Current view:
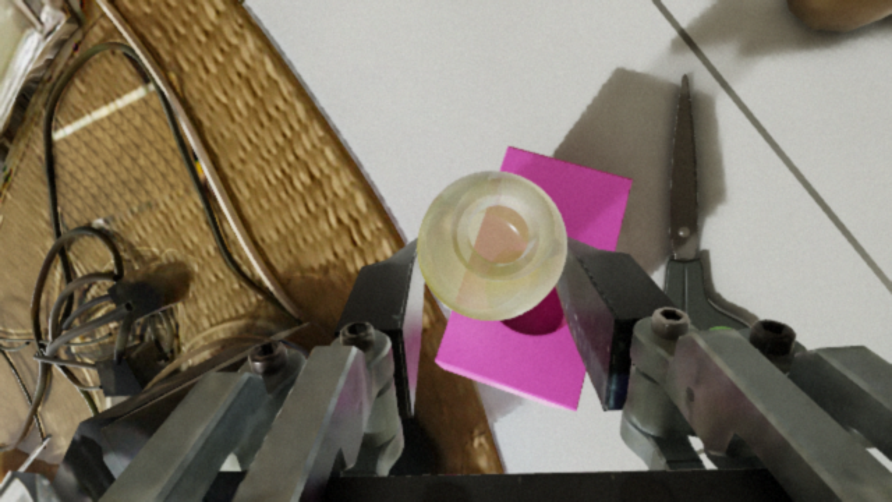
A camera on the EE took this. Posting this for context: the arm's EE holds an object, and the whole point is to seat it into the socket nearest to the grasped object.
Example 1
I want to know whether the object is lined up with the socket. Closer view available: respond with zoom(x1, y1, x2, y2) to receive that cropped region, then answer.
zoom(210, 0, 670, 460)
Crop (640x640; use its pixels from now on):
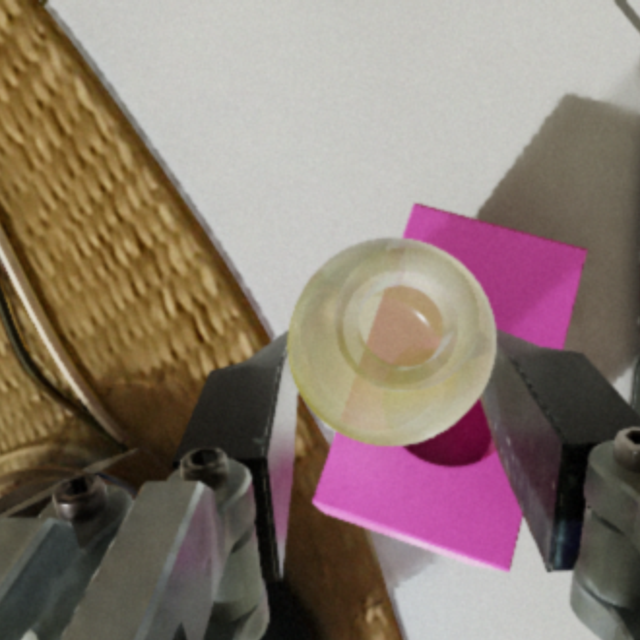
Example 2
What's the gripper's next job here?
Tilt the object's back end 5 degrees to the left and 12 degrees away from the viewer, pivoting on its leading end. Move the object 22 mm to the right and 2 mm toward the viewer. Then slide it straight in.
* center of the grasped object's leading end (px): [375, 363]
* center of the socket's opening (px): [449, 399]
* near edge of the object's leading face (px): [356, 421]
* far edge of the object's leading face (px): [393, 306]
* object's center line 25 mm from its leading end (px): [379, 357]
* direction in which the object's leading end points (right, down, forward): [0.04, 0.08, 1.00]
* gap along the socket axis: 6 mm
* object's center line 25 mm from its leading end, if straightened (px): [377, 333]
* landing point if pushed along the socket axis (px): [374, 369]
